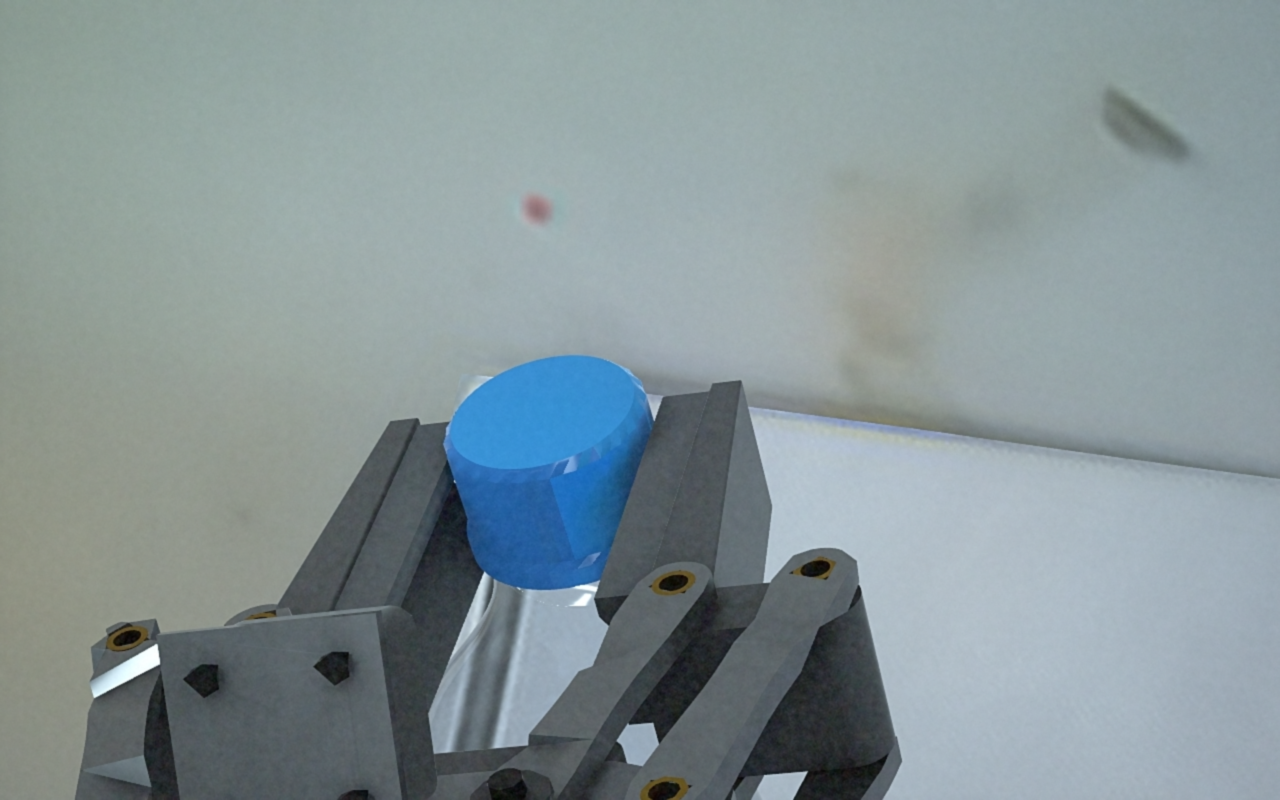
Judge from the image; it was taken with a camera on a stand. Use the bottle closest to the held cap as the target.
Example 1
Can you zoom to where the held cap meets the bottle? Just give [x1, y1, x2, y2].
[430, 290, 730, 590]
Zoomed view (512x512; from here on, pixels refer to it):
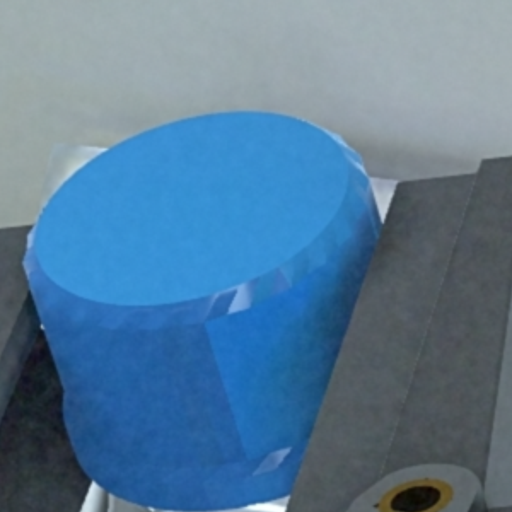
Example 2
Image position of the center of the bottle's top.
[253, 445]
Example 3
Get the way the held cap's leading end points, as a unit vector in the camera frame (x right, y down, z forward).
[0.24, 0.80, 0.55]
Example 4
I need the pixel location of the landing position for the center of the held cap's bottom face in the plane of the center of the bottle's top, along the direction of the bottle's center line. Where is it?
[249, 449]
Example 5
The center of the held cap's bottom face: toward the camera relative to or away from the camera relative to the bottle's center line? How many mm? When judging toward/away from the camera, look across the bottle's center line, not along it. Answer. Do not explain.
0 mm
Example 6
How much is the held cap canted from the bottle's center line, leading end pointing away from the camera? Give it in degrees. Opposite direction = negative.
-1
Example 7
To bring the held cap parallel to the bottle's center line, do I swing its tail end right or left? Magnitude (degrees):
15° right
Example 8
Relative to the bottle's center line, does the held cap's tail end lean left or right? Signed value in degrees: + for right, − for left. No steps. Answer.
-15
